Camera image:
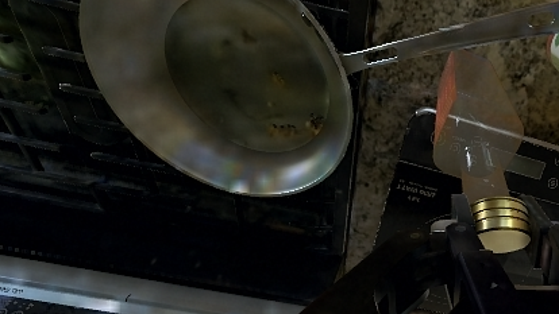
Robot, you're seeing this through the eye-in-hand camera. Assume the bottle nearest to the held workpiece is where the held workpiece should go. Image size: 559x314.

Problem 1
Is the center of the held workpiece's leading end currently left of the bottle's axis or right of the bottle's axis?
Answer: right
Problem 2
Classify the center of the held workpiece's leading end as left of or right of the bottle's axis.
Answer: right
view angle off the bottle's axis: 40 degrees
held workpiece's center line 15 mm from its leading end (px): [498, 239]
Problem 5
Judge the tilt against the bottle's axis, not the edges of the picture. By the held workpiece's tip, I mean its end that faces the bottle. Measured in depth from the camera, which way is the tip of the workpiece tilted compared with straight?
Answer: Toward the camera
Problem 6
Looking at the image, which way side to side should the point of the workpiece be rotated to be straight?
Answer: Left
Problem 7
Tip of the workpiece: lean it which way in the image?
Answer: Left
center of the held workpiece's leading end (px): [495, 211]
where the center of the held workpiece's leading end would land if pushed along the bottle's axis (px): [494, 204]
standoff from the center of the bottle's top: 5.7 mm
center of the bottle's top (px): [487, 205]
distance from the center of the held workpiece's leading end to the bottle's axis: 3.5 mm
